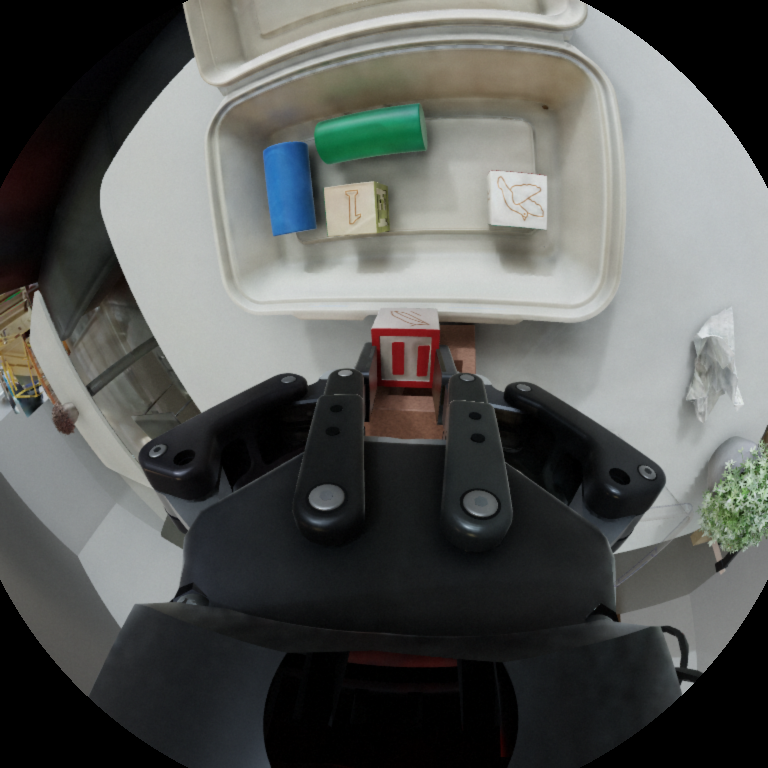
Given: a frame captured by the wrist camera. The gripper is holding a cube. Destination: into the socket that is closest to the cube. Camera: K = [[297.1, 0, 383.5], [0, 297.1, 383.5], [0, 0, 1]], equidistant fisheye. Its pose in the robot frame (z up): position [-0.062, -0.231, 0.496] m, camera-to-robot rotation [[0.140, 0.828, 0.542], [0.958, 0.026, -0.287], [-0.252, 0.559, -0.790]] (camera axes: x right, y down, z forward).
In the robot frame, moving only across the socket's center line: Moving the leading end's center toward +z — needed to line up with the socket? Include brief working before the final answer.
Move to the right ≈ 10.7 mm, along [0.00, 0.98, -0.21]
Move away from the viewer ≈ -0.5 mm, along [0.00, -0.21, -0.98]
z: 10.7 × -0.21 + -0.5 × -0.98 = -1.8 mm
Final answer: no
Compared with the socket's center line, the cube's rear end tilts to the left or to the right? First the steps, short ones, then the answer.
Leading end at (407, 371)
20 mm back along its center line: (407, 336)
If it were straight, that would be at (403, 336)
The difference has a component of 4.2 px to the right
At about 2.06 px/mm, that's 4.2 / 2.06 = 2.0 mm
Its rear end leans asin(2.0 / 20) = 6° that way, so its leading end points to the left
Final answer: right
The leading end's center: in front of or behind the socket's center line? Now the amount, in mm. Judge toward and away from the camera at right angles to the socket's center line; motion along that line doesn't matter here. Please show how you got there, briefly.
Leading end at (407, 371), socket at (428, 376)
Gap along the axis ≈ 3.7 mm
Pushed straight in, it lands at (408, 377)
Its miss has a component of 0.5 px away from the viewer
Scale that way ≈ 1.03 px/mm
Offset = 0.5 / 1.03 = 0.5 mm
Final answer: behind, 0.5 mm
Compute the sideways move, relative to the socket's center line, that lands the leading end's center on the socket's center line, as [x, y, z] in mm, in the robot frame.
[0.0, 10.6, -1.8]
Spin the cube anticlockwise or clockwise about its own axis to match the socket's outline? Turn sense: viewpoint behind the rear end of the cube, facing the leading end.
clockwise
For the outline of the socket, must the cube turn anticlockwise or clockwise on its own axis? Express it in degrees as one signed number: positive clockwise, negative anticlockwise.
8
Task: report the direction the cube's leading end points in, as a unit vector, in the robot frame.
[0.99, -0.09, 0.04]
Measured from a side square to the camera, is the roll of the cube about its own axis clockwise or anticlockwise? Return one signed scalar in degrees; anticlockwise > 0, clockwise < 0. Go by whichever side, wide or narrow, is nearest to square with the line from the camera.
-3
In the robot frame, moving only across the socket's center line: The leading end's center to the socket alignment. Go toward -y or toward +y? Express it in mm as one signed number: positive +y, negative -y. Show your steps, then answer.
Move to the right ≈ 10.7 mm, along [0.00, 0.98, -0.21]
Move away from the viewer ≈ -0.5 mm, along [0.00, -0.21, -0.98]
y: 10.7 × 0.98 + -0.5 × -0.21 = 10.6 mm
Final answer: 10.6
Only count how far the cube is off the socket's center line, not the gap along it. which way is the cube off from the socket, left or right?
left
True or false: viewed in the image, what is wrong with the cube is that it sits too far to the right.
False
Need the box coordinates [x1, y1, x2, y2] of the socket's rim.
[388, 359, 462, 397]
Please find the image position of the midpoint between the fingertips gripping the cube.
(405, 362)
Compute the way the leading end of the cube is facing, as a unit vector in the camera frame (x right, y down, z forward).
[0.04, 0.85, 0.53]
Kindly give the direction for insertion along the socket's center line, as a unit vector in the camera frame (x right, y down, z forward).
[0.14, 0.83, 0.54]
